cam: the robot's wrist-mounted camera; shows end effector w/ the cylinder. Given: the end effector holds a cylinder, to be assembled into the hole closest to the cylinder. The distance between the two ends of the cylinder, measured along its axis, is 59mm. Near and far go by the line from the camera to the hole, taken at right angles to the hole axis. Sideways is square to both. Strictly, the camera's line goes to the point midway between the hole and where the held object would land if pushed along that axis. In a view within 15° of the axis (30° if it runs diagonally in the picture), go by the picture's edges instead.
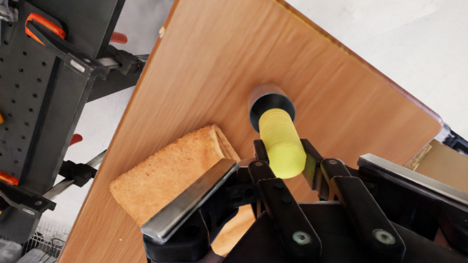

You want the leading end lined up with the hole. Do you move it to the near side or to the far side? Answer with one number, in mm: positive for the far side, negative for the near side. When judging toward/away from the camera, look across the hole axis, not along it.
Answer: -5.9
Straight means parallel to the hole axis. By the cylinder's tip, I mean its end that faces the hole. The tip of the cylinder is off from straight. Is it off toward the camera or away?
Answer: toward
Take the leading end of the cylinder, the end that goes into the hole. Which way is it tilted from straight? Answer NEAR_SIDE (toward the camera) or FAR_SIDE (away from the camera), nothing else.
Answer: NEAR_SIDE
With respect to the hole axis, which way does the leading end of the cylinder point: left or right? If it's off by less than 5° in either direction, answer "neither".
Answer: neither
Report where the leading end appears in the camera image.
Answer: (274, 122)
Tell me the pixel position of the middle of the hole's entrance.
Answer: (272, 115)
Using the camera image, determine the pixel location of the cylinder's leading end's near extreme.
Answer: (269, 109)
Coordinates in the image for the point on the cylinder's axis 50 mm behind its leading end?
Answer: (283, 154)
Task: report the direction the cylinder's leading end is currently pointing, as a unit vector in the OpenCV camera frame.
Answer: [0.04, -0.49, 0.87]
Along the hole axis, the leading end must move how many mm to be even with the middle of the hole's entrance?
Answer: Can't tell exactly from this far: about 0 to 12 mm. A closer look would help.
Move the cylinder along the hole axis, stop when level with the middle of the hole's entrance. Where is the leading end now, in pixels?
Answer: (274, 121)
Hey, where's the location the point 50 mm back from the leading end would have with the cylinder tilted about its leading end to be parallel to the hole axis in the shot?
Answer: (284, 145)
